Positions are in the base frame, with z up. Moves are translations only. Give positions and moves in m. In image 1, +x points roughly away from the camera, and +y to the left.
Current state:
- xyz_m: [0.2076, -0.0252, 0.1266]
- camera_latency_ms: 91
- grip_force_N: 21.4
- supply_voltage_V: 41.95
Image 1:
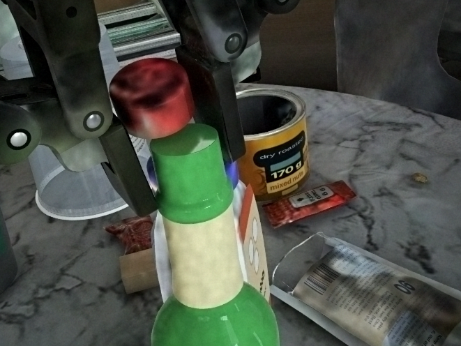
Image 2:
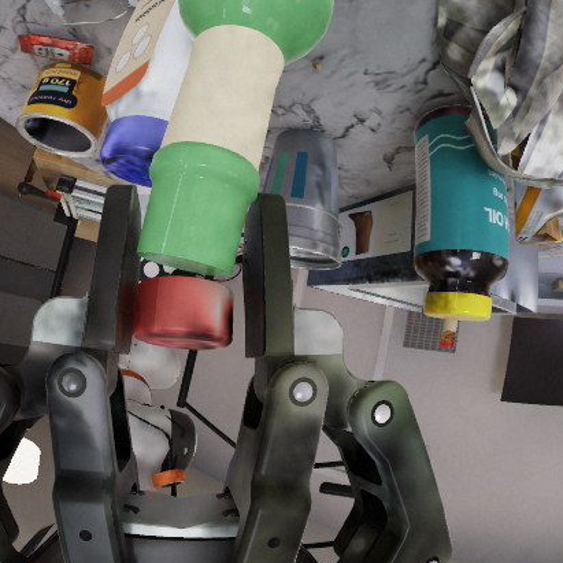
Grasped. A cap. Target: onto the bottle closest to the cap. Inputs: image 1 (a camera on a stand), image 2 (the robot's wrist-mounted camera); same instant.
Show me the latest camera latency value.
91 ms
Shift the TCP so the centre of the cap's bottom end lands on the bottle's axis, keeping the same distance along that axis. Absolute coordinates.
[0.1962, -0.0329, 0.1266]
